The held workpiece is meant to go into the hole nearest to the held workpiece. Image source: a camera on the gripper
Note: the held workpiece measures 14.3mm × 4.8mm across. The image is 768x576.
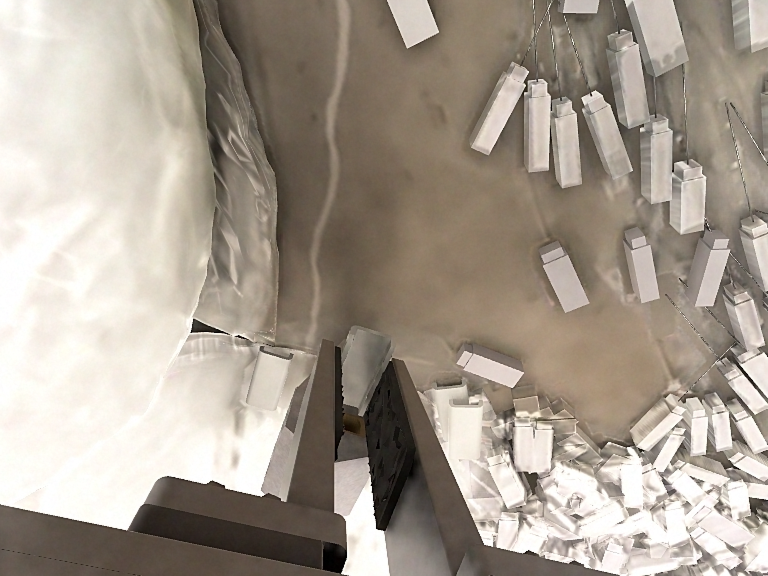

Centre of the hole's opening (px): (337, 419)
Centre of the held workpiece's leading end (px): (342, 405)
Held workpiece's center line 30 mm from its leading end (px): (371, 339)
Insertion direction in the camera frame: [-0.34, 0.79, 0.51]
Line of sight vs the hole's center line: 45 deg
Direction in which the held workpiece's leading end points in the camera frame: [-0.33, 0.78, 0.53]
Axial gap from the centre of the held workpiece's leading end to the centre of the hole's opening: 2.8 mm
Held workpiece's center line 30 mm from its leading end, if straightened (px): (372, 337)
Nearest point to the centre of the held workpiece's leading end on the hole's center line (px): (339, 413)
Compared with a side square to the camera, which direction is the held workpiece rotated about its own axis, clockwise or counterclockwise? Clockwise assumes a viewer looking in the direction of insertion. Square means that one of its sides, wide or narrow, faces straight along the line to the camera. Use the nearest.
Counterclockwise
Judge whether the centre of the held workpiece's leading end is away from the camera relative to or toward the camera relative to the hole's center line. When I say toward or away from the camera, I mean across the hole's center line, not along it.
Away
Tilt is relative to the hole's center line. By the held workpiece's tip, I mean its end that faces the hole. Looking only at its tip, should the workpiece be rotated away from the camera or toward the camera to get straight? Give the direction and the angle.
Toward the camera, 2°
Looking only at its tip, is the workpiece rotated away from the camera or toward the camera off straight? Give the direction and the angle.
Away from the camera, 2°
